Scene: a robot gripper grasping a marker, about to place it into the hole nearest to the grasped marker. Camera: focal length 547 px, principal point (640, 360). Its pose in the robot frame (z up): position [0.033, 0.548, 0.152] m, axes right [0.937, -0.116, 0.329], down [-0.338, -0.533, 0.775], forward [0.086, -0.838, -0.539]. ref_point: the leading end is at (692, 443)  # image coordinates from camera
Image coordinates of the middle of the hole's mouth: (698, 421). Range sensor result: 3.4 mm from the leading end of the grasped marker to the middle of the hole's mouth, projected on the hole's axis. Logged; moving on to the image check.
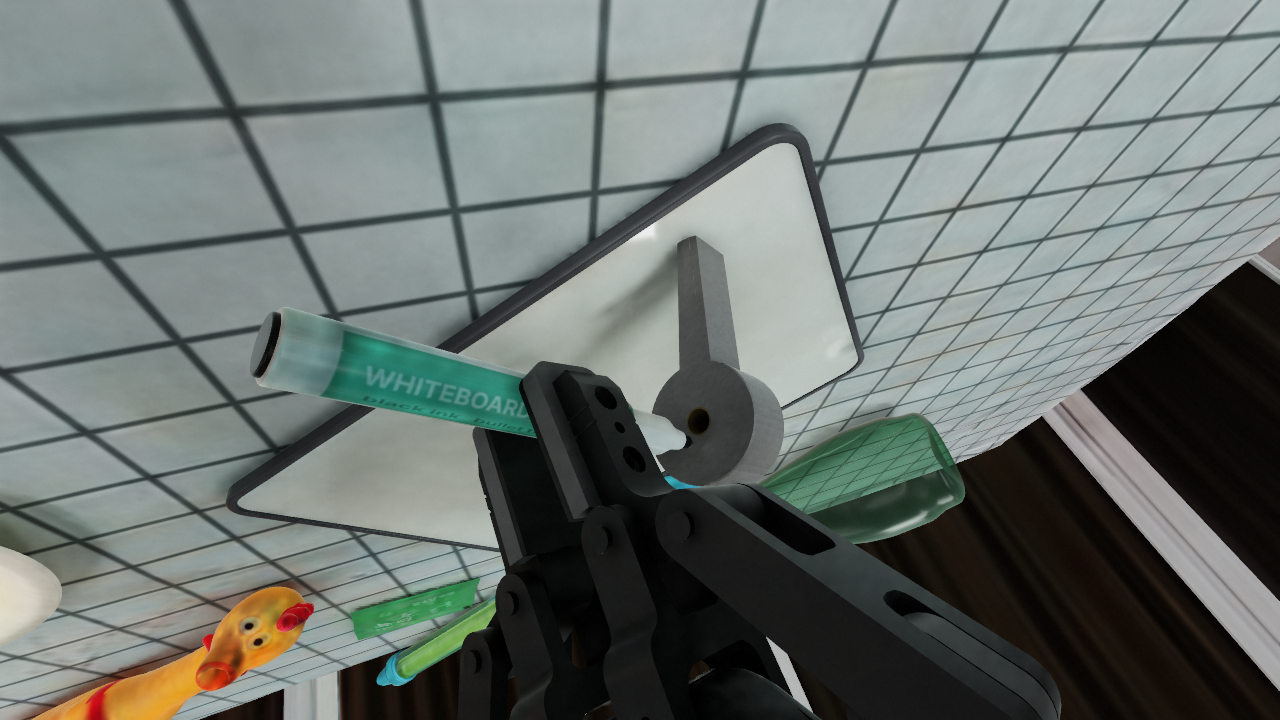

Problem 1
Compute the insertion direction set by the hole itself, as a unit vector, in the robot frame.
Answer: [0.58, -0.82, 0.00]
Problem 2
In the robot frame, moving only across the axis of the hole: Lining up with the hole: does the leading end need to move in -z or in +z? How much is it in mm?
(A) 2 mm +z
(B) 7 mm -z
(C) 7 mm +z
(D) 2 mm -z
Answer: B
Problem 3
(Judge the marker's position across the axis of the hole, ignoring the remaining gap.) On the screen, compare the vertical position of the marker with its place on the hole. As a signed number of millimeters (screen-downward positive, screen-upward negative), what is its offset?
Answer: +8 mm
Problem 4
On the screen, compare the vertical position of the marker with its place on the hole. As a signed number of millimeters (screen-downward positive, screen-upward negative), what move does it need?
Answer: -8 mm
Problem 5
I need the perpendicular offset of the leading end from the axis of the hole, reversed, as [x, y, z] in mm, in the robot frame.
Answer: [3.2, 2.3, -6.9]
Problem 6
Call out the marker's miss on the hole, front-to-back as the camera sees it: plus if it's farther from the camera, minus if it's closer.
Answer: -2 mm
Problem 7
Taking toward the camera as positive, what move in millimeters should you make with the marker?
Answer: -2 mm
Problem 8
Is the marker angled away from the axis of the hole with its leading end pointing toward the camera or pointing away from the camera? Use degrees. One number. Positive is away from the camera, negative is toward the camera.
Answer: -4
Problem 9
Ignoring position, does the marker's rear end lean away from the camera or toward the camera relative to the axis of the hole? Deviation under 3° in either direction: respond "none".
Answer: Away
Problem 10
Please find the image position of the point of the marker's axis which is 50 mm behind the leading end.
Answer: (576, 416)
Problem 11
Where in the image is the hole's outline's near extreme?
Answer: (708, 423)
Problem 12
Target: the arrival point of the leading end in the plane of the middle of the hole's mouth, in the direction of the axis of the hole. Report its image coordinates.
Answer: (697, 444)
